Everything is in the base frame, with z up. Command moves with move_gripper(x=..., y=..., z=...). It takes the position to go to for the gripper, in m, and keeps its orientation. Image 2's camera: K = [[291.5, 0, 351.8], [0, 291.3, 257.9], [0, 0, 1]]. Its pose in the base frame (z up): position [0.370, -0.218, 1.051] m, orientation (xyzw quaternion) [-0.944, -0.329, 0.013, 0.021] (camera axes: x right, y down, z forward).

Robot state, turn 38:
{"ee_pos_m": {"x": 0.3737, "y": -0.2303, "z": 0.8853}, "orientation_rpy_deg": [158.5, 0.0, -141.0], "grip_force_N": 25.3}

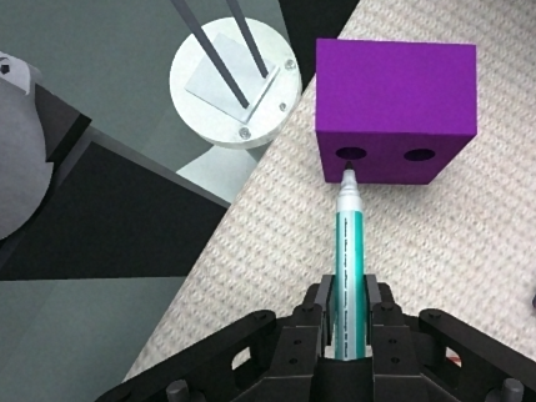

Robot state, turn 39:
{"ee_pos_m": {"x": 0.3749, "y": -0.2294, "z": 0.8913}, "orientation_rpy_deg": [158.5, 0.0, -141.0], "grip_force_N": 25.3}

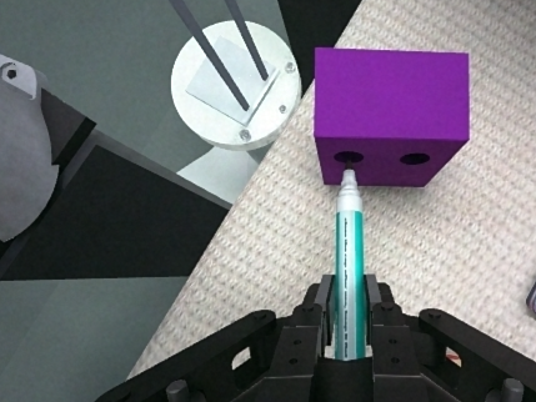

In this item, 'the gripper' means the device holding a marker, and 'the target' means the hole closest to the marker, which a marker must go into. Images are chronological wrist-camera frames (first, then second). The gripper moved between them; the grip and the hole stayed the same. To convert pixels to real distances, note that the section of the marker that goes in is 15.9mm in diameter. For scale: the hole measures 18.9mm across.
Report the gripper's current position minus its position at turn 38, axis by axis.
{"x": 0.0012, "y": 0.0009, "z": 0.0060}
